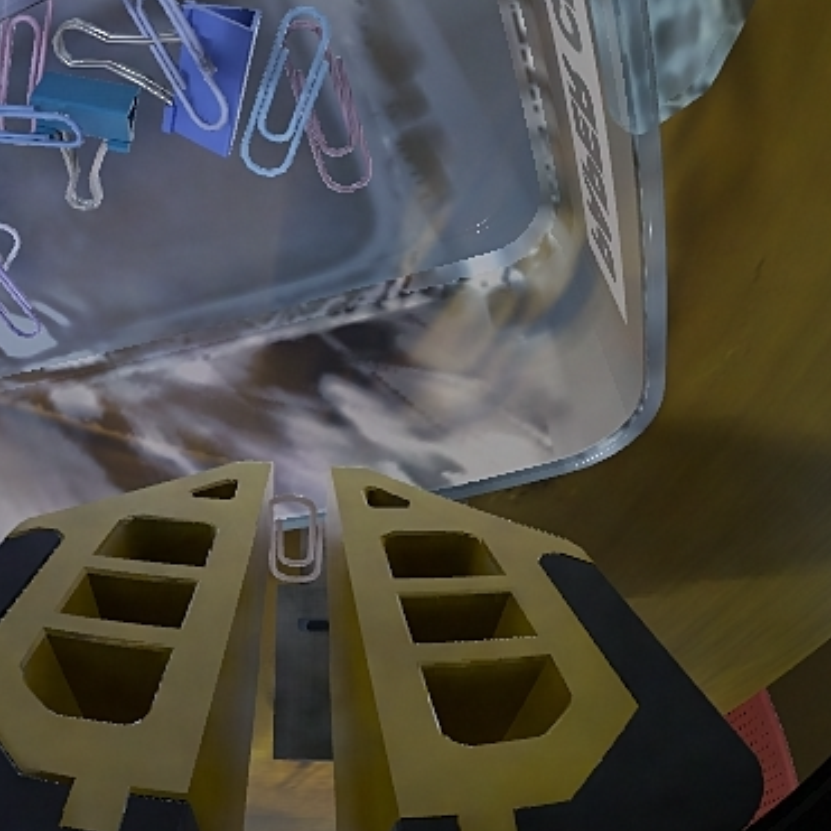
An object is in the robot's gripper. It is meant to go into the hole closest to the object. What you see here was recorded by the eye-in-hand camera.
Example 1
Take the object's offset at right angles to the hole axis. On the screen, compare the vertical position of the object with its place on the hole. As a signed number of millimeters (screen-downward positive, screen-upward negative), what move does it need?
+7 mm
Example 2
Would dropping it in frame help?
Yes
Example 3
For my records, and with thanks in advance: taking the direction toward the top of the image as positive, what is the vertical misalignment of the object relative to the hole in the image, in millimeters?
+7 mm
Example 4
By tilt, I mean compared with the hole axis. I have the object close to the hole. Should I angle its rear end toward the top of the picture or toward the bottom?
Bottom
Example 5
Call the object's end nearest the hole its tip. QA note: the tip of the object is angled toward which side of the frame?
Left
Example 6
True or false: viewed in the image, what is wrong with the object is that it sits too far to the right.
False
